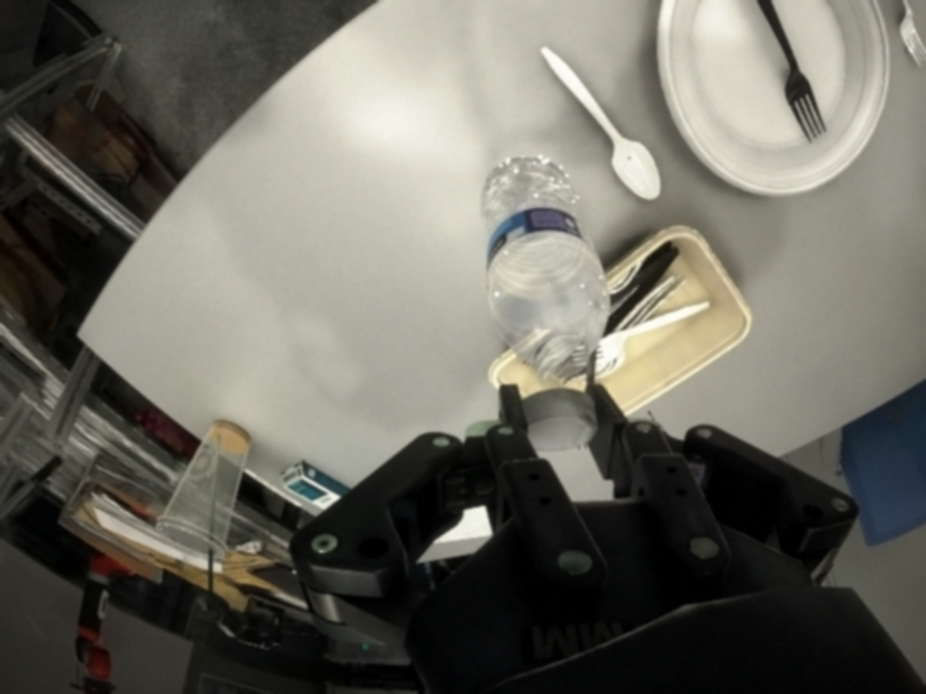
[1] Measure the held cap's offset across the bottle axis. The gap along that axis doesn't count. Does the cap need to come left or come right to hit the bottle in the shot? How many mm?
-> Right, 5.9 mm
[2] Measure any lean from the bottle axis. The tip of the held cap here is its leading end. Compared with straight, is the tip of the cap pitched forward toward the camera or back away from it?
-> The tip is pitched forward toward the camera.
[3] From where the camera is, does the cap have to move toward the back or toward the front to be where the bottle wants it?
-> back
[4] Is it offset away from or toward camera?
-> Toward
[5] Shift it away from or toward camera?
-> Away
